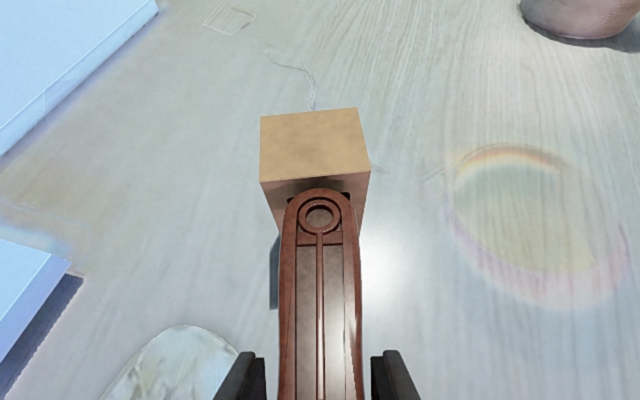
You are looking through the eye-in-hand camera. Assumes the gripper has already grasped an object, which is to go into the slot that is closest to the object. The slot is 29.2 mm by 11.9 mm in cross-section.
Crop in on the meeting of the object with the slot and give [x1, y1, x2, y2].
[160, 90, 470, 400]
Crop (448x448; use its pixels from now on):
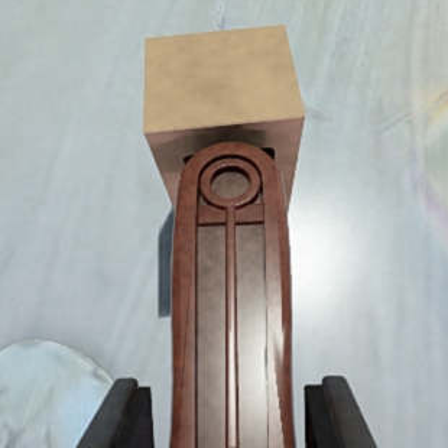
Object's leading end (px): [230, 150]
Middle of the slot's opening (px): [229, 161]
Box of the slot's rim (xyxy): [182, 146, 275, 174]
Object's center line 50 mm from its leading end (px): [231, 328]
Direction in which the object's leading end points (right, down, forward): [-0.01, -0.78, 0.62]
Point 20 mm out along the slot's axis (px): [235, 218]
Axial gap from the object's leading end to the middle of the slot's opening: 4.6 mm
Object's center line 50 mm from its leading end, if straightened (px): [249, 334]
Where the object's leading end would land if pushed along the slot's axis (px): [229, 137]
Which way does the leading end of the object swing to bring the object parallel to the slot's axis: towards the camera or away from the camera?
Towards
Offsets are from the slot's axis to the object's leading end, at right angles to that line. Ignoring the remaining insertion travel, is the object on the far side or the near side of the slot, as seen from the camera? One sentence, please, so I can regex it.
It is on the near side.
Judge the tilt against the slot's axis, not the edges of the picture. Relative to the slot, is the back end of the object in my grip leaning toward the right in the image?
No
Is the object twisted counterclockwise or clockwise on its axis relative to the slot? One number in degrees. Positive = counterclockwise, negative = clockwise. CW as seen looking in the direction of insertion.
0
